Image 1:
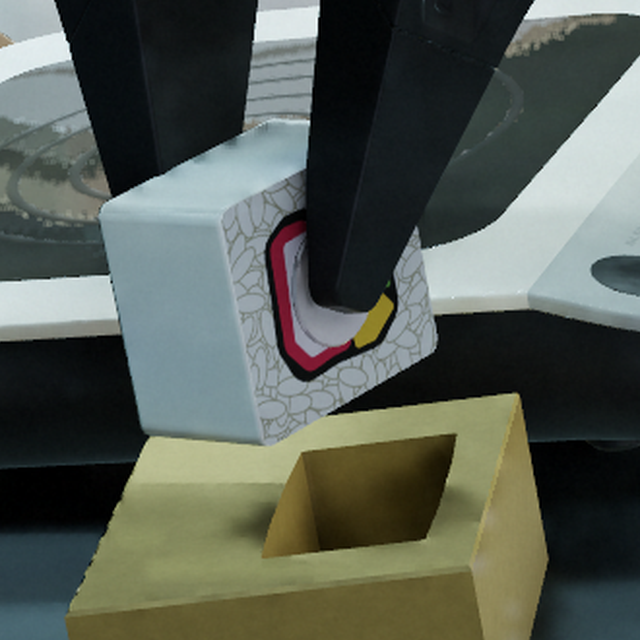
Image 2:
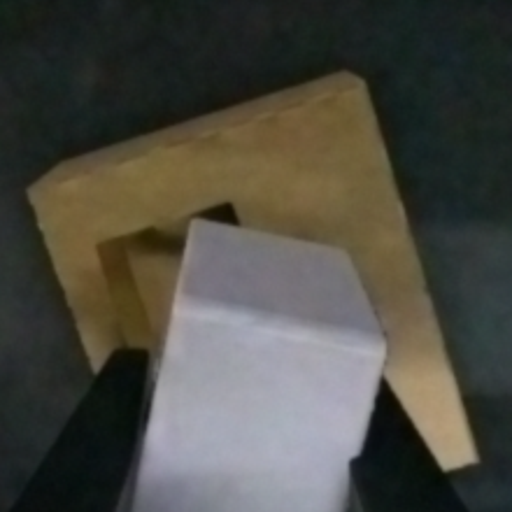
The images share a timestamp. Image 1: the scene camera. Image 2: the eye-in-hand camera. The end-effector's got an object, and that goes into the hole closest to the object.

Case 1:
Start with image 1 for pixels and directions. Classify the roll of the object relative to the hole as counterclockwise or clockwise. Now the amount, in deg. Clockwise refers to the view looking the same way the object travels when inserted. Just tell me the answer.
Clockwise, 30 degrees

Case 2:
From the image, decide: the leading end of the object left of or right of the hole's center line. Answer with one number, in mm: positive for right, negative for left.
-6

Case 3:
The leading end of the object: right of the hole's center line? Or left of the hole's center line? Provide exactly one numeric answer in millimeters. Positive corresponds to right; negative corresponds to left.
-6

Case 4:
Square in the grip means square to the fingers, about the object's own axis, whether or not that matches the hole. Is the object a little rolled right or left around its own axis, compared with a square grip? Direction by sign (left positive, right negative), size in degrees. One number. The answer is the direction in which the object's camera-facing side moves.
12

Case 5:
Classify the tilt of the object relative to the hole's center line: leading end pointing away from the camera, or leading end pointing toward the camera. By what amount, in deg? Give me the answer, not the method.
Toward, 1 degree
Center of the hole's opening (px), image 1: [361, 494]
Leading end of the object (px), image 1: [292, 394]
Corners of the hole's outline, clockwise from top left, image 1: [297, 451], [461, 432], [429, 539], [256, 559]
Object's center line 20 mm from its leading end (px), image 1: [263, 244]
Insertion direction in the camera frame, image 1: [0.18, 0.93, 0.32]
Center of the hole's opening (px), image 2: [202, 338]
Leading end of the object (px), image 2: [239, 362]
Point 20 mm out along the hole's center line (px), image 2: [194, 399]
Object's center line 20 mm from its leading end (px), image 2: [240, 440]
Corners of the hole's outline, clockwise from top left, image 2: [91, 245], [234, 199], [310, 429], [173, 470]
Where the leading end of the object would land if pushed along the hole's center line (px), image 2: [240, 321]
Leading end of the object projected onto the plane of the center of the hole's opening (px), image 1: [313, 502]
